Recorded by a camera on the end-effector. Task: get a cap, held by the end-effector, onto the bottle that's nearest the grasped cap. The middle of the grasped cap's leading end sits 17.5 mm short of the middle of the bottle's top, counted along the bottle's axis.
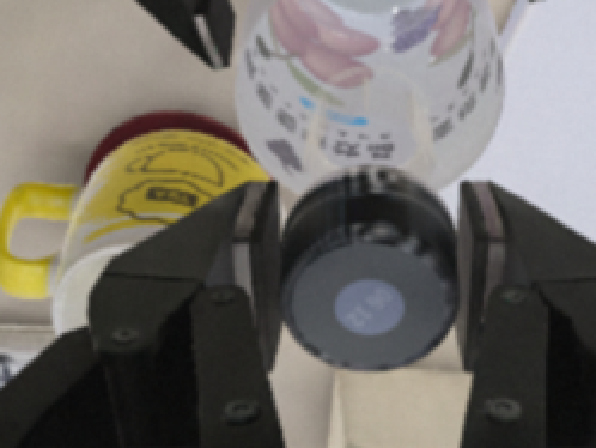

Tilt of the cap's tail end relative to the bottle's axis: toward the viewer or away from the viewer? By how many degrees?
1° toward
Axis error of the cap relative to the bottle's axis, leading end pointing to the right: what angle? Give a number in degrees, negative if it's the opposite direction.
0
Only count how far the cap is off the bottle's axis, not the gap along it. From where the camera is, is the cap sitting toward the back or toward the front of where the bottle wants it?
back
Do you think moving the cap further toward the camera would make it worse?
No
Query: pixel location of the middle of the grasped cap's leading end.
(368, 240)
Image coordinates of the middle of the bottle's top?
(369, 169)
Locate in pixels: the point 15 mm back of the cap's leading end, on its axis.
(368, 288)
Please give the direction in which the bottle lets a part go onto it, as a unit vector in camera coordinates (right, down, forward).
[-0.03, -0.51, 0.86]
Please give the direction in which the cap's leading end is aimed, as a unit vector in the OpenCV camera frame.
[-0.03, -0.49, 0.87]
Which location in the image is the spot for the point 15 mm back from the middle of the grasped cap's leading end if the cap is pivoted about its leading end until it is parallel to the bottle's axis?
(369, 289)
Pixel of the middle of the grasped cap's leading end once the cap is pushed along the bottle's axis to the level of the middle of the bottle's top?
(368, 191)
